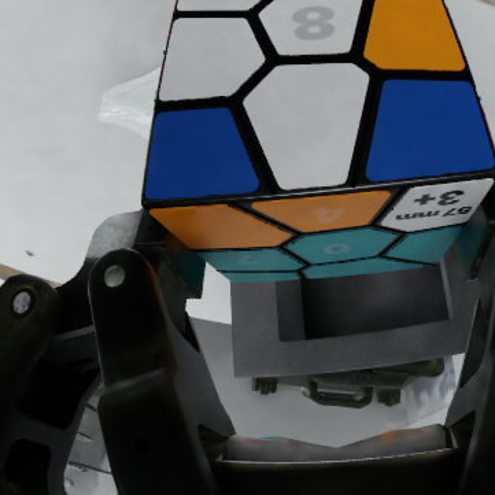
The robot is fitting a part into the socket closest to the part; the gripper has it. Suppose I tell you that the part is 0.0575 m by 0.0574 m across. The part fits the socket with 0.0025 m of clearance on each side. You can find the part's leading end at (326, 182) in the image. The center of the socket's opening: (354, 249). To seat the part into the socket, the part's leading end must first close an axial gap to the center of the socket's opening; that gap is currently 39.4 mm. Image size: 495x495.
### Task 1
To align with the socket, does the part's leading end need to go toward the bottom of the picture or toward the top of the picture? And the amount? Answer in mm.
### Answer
10.6 mm down
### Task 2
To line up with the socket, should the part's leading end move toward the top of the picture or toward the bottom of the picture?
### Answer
Down
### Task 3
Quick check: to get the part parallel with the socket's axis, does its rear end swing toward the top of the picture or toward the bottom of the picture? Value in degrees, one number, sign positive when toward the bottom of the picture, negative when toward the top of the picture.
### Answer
1
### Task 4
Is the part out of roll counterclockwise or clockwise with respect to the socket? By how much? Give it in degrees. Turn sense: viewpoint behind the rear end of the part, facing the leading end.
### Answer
1° clockwise
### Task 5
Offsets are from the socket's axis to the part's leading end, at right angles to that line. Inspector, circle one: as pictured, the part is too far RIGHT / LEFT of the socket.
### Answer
Left
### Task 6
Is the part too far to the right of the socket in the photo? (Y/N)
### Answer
N
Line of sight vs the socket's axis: 17°
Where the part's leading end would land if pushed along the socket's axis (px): (350, 222)
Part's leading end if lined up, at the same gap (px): (329, 215)
